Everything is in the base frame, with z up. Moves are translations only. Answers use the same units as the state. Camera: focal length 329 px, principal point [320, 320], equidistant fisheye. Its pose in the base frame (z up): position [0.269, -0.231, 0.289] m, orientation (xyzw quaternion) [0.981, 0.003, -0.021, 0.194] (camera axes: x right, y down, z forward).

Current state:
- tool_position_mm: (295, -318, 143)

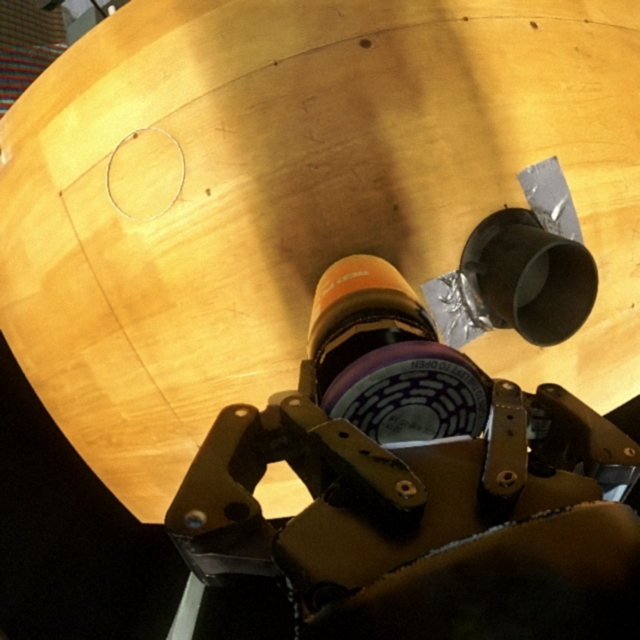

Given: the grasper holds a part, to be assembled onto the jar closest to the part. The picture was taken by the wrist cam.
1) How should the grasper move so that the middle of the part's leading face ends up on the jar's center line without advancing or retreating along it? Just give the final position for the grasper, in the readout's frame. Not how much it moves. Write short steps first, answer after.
Now at (295, -318, 143)
Move by (-6, 0, 0)
x: 295 - 6 = 289
y: -318 + 0 = -318
z: 143 + 0 = 143
=> (289, -318, 143)
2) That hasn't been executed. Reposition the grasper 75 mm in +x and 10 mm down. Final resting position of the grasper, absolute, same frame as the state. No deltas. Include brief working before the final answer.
Now at (295, -318, 143)
Move by (75, 0, -10)
x: 295 + 75 = 370
y: -318 + 0 = -318
z: 143 - 10 = 133
=> (370, -318, 133)
